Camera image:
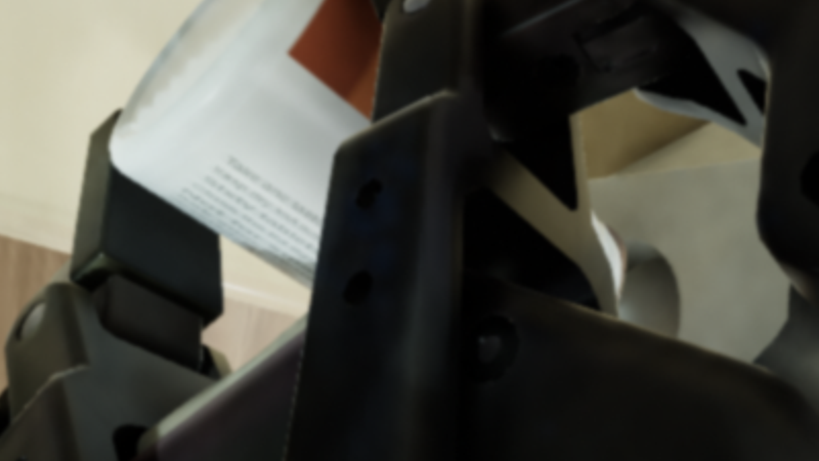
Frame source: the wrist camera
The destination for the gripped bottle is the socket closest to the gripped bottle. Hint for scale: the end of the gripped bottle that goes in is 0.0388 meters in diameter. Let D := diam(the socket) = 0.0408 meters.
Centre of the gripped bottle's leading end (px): [553, 296]
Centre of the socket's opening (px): [610, 324]
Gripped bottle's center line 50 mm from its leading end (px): [382, 162]
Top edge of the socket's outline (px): [638, 239]
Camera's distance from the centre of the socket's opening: 18.4 cm
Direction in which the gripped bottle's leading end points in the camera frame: [0.64, 0.57, 0.51]
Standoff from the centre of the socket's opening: 20.4 mm
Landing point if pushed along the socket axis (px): [620, 321]
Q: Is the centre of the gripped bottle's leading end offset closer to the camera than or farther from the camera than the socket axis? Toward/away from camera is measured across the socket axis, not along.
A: Closer
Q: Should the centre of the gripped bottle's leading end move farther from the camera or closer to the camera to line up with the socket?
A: Farther
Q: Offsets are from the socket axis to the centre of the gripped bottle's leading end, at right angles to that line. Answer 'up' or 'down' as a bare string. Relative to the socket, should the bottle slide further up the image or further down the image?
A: down
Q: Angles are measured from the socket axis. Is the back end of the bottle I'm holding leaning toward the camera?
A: Yes.
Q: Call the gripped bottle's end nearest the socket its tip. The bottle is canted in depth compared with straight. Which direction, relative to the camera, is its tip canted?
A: Away from the camera
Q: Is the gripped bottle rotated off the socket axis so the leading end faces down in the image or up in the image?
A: Down
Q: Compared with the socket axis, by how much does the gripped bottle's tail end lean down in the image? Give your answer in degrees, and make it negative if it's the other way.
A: -13
